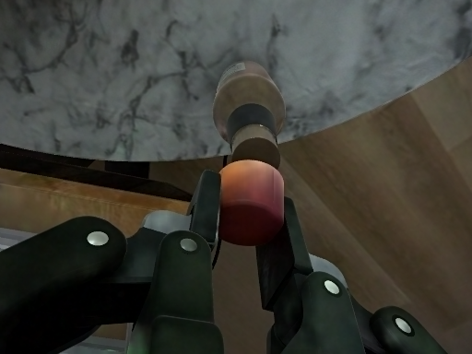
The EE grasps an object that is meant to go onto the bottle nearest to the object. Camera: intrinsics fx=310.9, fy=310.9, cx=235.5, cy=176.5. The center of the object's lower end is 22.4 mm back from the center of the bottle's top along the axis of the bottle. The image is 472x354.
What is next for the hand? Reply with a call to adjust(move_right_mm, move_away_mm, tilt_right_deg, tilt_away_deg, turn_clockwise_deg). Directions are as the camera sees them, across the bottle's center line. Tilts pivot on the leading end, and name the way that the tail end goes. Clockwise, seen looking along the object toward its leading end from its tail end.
adjust(3.7, 0.5, 8, -19, 0)
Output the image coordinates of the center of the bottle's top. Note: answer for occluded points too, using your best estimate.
[256, 160]
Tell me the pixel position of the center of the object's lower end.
[249, 184]
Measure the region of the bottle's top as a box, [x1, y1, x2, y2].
[231, 137, 280, 182]
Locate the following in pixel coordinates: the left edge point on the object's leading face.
[216, 185]
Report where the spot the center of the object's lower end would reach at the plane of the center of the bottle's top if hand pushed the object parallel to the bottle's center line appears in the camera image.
[247, 160]
